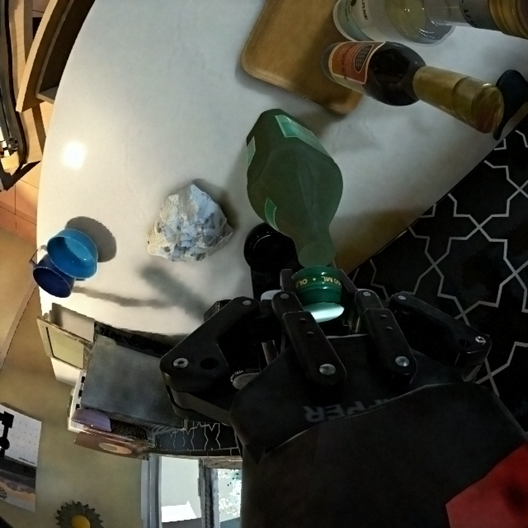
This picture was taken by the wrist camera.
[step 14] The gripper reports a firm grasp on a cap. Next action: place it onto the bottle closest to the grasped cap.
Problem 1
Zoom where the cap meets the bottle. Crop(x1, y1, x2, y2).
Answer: crop(250, 210, 380, 340)
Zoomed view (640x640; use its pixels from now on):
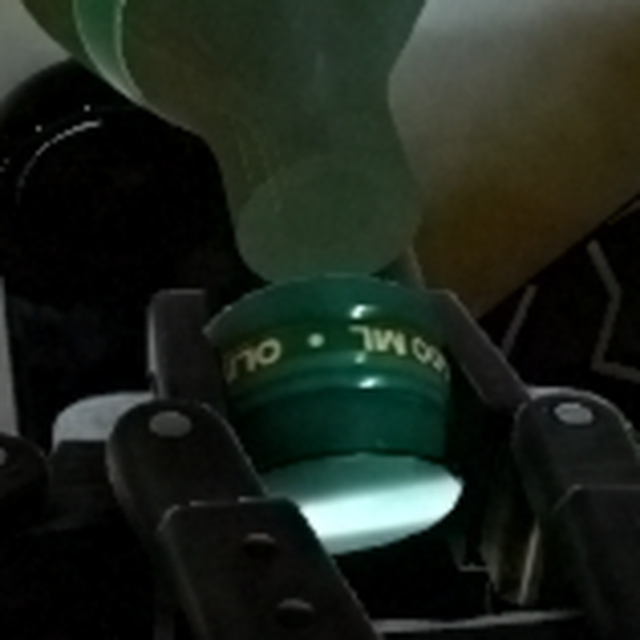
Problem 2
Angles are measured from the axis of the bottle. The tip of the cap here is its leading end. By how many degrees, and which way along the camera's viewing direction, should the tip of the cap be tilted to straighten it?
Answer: 8° away from the camera
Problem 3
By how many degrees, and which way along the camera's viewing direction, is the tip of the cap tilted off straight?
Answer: 8° toward the camera
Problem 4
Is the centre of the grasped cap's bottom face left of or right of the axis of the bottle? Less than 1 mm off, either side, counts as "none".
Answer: Left
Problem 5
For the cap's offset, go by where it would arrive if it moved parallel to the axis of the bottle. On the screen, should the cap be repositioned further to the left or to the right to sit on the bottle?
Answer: It should be repositioned further to the right.
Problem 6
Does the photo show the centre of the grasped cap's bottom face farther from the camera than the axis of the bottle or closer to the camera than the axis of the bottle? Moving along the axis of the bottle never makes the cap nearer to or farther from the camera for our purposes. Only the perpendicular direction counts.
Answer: Farther
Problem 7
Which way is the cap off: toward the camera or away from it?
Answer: Away from the camera, 3.6 mm.
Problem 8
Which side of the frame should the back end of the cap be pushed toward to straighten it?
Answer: Right
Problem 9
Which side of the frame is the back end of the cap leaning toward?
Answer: Left
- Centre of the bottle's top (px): (330, 224)
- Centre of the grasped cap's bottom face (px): (318, 338)
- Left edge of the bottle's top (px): (237, 250)
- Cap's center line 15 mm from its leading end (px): (331, 446)
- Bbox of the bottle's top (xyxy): [236, 152, 422, 289]
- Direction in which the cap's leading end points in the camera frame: [0.00, -0.82, 0.57]
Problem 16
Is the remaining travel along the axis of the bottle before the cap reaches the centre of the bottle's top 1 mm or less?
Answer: No
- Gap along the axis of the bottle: 14.9 mm
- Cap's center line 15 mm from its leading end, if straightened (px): (342, 435)
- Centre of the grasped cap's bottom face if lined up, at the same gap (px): (355, 309)
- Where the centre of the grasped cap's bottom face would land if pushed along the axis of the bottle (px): (296, 253)
